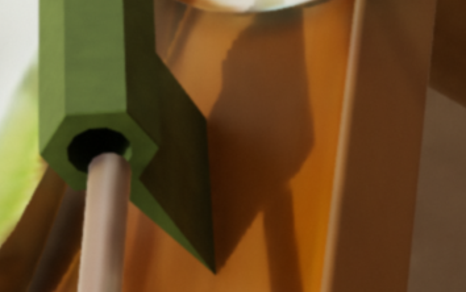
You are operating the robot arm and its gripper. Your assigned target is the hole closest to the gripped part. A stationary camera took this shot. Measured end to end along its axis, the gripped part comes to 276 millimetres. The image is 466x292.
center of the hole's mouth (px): x=99, y=151
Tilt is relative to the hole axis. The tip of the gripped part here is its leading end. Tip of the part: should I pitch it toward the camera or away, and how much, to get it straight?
Toward, 4°
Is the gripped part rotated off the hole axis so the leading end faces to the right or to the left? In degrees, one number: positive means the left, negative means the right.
-4
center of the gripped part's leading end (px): x=110, y=167
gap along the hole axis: 4.3 mm
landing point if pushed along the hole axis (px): x=109, y=153
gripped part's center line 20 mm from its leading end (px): x=104, y=229
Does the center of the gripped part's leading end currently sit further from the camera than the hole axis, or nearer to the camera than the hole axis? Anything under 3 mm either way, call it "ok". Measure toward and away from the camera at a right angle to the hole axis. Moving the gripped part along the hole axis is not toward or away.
ok
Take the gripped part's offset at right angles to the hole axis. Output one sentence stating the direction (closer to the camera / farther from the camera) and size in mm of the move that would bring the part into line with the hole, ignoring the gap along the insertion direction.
Move it 0.7 mm closer to the camera.
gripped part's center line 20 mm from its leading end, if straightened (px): x=111, y=233
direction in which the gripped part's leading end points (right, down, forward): [0.04, -0.61, 0.79]
